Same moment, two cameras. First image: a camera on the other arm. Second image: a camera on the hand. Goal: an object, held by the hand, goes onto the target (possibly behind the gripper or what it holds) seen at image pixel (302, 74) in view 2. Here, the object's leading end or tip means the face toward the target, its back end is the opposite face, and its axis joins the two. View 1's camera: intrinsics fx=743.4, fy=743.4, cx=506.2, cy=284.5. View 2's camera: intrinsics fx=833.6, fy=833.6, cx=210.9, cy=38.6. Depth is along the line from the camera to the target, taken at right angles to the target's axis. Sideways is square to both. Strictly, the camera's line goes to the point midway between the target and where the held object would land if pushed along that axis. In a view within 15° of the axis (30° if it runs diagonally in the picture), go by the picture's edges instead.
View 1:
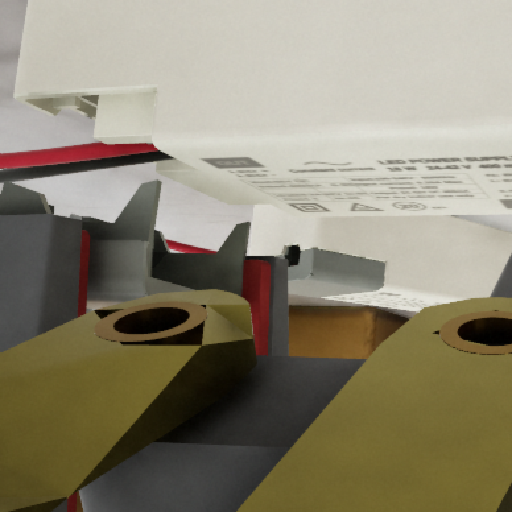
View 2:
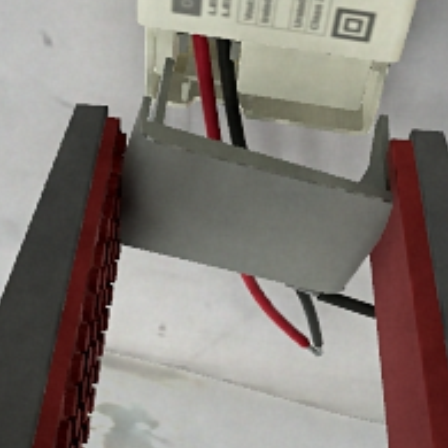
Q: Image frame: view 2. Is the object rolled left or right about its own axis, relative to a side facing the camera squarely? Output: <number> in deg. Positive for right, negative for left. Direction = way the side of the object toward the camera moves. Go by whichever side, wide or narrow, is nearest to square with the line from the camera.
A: 16

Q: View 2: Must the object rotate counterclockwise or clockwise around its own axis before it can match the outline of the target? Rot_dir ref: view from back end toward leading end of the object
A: Counterclockwise

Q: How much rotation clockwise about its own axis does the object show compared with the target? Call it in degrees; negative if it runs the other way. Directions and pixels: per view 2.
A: 12

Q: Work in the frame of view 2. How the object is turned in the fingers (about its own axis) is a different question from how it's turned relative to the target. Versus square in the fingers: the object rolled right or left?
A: Right

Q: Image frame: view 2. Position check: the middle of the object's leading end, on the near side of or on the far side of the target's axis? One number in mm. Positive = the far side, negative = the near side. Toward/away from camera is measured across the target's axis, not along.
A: 10.6

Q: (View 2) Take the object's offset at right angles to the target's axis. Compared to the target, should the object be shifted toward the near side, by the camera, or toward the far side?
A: Toward the near side, 10.6 mm.

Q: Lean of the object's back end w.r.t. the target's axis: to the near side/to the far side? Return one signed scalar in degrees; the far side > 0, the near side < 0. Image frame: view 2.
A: 0

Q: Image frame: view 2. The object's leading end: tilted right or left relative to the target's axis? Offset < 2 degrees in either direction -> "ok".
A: Left

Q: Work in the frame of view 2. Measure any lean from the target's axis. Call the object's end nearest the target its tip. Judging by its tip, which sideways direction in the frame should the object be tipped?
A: Right
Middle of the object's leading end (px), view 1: [145, 202]
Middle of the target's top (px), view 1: [226, 189]
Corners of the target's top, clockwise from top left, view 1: [151, 172], [224, 169], [291, 204], [228, 205]
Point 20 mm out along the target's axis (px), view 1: [213, 307]
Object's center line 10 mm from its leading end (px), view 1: [140, 263]
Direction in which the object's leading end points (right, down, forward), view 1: [0.03, -1.00, 0.08]
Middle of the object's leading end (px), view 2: [257, 133]
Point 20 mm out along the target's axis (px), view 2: [292, 172]
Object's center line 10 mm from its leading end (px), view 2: [254, 181]
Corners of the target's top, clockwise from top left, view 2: [242, 33], [376, 53], [360, 113], [234, 93]
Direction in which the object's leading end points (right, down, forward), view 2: [0.08, -0.65, 0.76]
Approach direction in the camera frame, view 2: [0.15, -0.64, 0.75]
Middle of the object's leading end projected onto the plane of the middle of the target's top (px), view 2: [259, 116]
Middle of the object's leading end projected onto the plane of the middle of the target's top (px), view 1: [147, 181]
